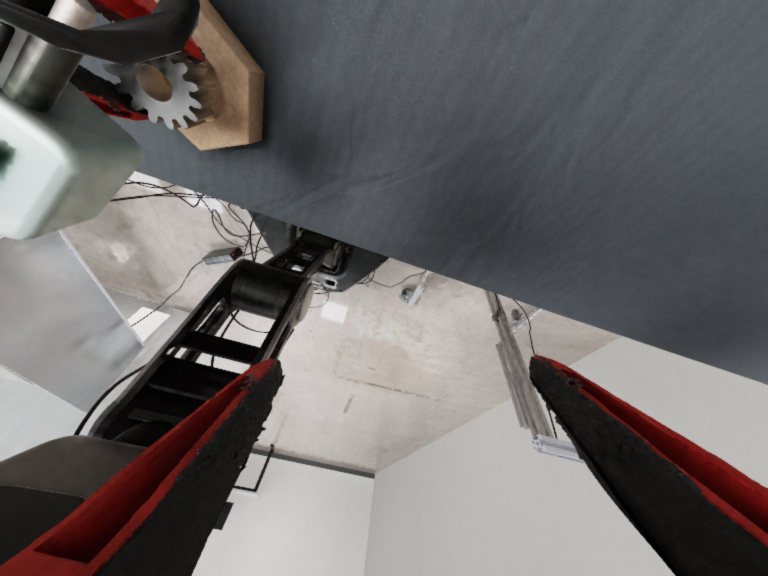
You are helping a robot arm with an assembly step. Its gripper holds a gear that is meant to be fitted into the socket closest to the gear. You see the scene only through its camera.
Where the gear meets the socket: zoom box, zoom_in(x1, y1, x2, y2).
zoom_in(80, 0, 290, 210)
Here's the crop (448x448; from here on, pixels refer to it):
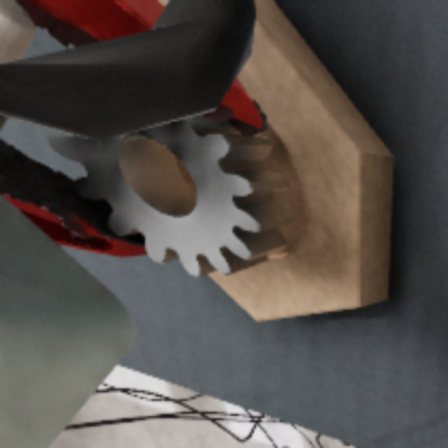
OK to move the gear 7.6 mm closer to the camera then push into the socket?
No. That move goes the wrong way. Swing the gear's back end 2° up in the image and 15° farther from the camera, pivoting on its leading end. Move the gear 7.6 mm farther from the camera. Then push it straight in.
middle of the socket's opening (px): [237, 176]
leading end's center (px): [209, 174]
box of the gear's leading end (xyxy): [112, 65, 295, 262]
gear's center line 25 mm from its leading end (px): [159, 177]
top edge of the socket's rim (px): [199, 77]
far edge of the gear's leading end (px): [127, 170]
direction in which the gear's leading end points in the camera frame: [-0.14, -0.69, 0.71]
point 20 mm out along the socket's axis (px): [186, 173]
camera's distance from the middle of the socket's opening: 25.0 cm
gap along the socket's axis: 20.3 mm
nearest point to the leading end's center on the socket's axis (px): [185, 173]
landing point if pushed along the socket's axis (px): [259, 177]
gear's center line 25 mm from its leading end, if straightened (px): [130, 169]
